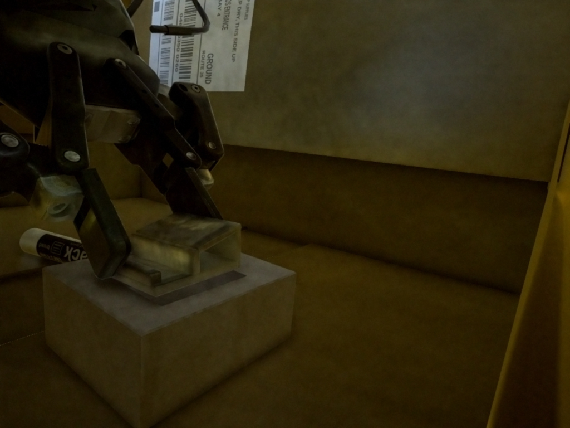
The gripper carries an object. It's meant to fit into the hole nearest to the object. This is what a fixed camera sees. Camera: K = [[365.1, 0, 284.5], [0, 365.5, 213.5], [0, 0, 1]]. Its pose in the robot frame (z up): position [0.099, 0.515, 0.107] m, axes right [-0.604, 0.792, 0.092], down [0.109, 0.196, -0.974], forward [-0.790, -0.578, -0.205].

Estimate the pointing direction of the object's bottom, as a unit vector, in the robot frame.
[-0.02, 0.07, -1.00]

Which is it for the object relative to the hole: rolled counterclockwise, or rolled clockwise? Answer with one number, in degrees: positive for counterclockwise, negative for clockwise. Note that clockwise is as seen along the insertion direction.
0

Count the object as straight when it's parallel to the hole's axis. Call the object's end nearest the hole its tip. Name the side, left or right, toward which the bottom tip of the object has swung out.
right

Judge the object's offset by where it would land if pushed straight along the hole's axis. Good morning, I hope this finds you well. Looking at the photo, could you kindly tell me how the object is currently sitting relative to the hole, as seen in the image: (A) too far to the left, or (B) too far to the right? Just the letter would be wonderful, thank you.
A

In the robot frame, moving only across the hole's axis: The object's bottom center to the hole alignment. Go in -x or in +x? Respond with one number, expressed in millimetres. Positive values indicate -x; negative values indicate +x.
+2.7

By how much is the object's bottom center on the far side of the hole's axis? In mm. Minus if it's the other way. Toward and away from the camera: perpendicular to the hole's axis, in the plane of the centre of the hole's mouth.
-1.7

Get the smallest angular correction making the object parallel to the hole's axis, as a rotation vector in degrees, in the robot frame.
[-4, -1, 0]

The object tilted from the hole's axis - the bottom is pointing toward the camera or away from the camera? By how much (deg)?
Toward, 3°

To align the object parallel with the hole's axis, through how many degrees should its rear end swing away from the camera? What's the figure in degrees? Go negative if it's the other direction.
-3

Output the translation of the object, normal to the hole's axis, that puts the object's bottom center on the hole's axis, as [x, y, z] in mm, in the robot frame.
[-2.7, -0.1, 0.0]

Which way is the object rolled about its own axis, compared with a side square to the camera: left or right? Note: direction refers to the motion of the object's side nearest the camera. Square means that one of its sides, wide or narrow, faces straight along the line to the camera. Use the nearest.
Right
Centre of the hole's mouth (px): (174,272)
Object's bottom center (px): (169,269)
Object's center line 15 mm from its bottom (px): (168,234)
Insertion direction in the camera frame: [-0.09, 0.97, 0.20]
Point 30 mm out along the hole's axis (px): (176,204)
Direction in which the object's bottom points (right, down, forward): [-0.02, 0.98, 0.18]
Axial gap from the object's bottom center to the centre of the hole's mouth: 2.3 mm
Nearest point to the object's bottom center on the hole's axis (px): (174,267)
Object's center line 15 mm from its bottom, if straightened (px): (170,234)
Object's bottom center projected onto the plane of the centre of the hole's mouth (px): (169,274)
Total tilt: 4°
